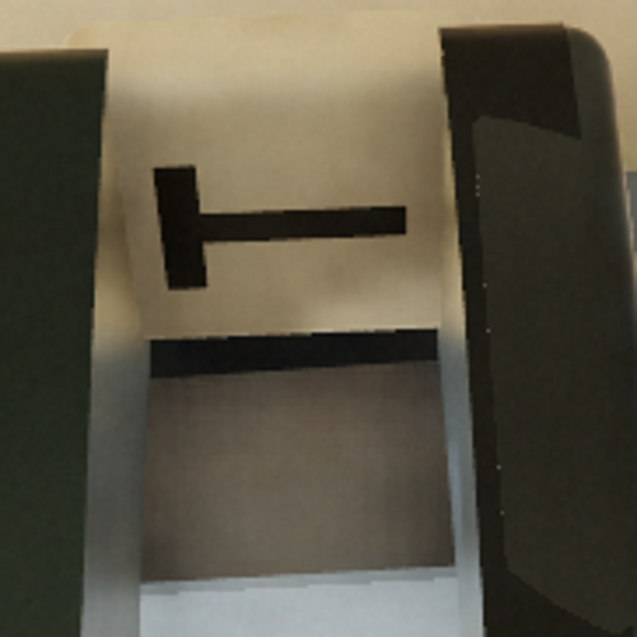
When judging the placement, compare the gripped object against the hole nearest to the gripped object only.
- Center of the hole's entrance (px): (291, 314)
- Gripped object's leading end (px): (290, 307)
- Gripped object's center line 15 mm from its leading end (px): (278, 106)
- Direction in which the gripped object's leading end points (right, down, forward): [0.00, 0.60, 0.80]
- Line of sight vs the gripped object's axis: 37 degrees
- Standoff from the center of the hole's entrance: 6.9 mm
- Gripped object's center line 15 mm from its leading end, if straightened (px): (238, 110)
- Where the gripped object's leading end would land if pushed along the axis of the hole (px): (311, 385)

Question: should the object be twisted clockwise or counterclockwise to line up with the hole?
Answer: clockwise

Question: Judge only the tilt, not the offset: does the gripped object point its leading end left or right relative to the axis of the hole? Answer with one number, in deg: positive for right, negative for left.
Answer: -7

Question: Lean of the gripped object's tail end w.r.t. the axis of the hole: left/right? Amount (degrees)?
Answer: Right, 7 degrees

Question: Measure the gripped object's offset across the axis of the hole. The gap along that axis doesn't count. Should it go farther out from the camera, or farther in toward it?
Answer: Farther out from the camera, 4.7 mm.

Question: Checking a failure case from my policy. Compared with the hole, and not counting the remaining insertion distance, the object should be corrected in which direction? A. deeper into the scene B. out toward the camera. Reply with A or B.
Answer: A
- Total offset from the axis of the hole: 4.7 mm
